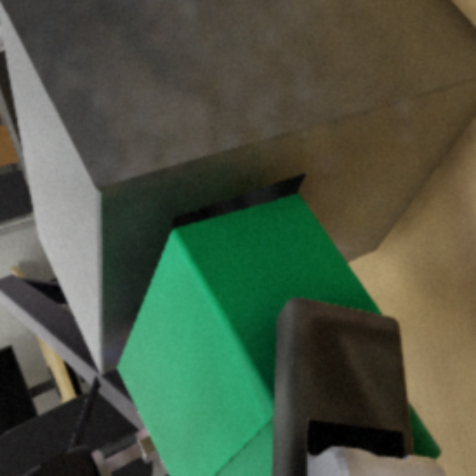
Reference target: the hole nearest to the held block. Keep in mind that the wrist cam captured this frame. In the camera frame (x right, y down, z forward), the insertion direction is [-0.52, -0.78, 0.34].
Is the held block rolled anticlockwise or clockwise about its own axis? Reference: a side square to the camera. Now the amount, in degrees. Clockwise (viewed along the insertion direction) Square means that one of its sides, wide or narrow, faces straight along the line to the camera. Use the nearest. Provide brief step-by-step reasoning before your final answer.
Across its leading end, its midline runs from [139, 310] to [253, 268]
Square to the camera, that would run from [140, 322] to [257, 255]
So it's rolled about 28° clockwise
Answer: Clockwise, 28°
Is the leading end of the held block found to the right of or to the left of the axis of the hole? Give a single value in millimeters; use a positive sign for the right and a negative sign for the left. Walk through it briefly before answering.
Leading end at [200, 288], hole at [221, 264]
Gap along the axis ≈ 6.8 mm
Pushed straight in, it lands at [187, 264]
Its miss has a component of 29.8 px to the left
Scale that way ≈ 4.1 px/mm
Offset = 29.8 / 4.1 = 7.3 mm
Answer: -7.3
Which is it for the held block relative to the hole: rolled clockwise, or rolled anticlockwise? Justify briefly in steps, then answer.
Across its leading end, its midline runs from [139, 310] to [253, 268]
Matched to the hole, that would run from [137, 315] to [256, 263]
So it's rolled about 9° clockwise
Answer: Clockwise
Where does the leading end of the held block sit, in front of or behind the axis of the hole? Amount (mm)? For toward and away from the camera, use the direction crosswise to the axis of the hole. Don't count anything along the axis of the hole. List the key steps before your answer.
Leading end at [200, 288], hole at [221, 264]
Gap along the axis ≈ 6.8 mm
Pushed straight in, it lands at [187, 264]
Its miss has a component of 15.6 px toward the viewer
Scale that way ≈ 1.48 px/mm
Offset = 15.6 / 1.48 = 10.5 mm
Answer: In front, 10.5 mm
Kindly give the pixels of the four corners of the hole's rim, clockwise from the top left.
[173, 217], [306, 172], [251, 293], [153, 337]
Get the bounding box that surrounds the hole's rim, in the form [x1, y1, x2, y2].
[153, 172, 306, 337]
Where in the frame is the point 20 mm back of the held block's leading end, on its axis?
[242, 360]
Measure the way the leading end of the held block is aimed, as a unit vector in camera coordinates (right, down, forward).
[-0.54, -0.77, 0.34]
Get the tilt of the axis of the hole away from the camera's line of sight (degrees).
69°
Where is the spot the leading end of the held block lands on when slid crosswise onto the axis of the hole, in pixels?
[233, 285]
